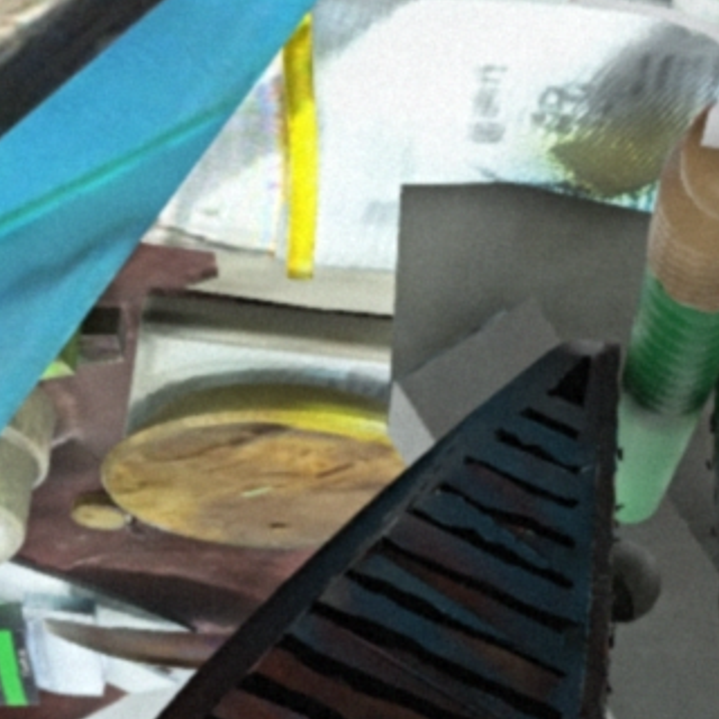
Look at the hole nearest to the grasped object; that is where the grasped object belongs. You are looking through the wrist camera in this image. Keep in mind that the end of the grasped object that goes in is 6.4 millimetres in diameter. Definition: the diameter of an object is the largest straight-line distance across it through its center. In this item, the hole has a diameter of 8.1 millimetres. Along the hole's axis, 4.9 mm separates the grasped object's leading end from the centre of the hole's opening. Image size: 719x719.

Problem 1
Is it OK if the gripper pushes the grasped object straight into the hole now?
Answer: Not yet. Swing the grasped object's rear end 5° to the right and 3° toward the top of the picture, pivoting on its leading end. Shift the grasped object 8 mm toward the bottom of the picture. Then guide it straight in.

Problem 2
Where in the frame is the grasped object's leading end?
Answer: x=629, y=490

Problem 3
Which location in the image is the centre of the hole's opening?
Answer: x=620, y=580

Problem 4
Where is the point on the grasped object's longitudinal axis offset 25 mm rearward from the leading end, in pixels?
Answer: x=640, y=458

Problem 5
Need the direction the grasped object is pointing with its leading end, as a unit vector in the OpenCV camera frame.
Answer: [0.04, 0.35, 0.93]

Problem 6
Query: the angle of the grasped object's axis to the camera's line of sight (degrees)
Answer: 7°

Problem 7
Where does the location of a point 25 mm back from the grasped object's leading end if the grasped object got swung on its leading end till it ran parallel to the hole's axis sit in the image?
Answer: x=663, y=443

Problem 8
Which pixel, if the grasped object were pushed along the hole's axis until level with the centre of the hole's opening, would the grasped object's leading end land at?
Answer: x=623, y=499
